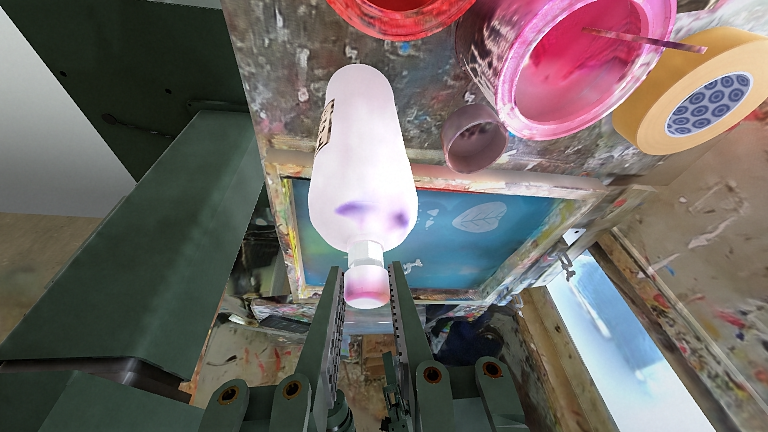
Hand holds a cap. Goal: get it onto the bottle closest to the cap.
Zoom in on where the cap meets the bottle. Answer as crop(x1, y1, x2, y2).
crop(320, 210, 420, 310)
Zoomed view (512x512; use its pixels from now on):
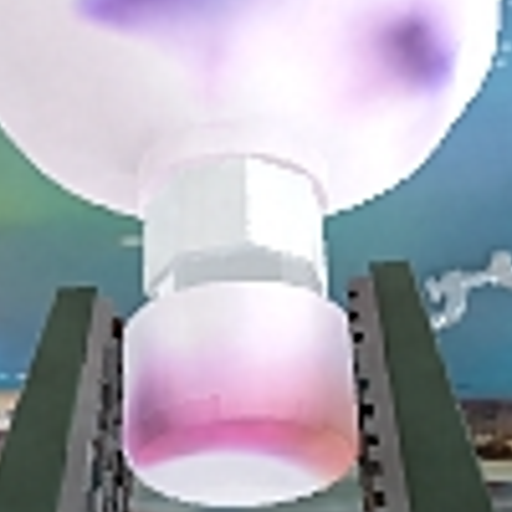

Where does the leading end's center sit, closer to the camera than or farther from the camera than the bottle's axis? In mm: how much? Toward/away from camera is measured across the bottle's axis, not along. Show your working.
Leading end at (239, 338), bottle at (236, 292)
Gap along the axis ≈ 5.4 mm
Pushed straight on, it lands at (238, 298)
Its miss has a component of 6.9 px farther from the camera
Scale that way ≈ 4.21 px/mm
Offset = 6.9 / 4.21 = 1.6 mm
Final answer: farther, 1.6 mm
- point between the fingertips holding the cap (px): (241, 371)
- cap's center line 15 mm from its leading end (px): (243, 457)
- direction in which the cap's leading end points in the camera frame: [-0.08, -0.74, 0.66]
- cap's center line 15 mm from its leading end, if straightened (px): (241, 457)
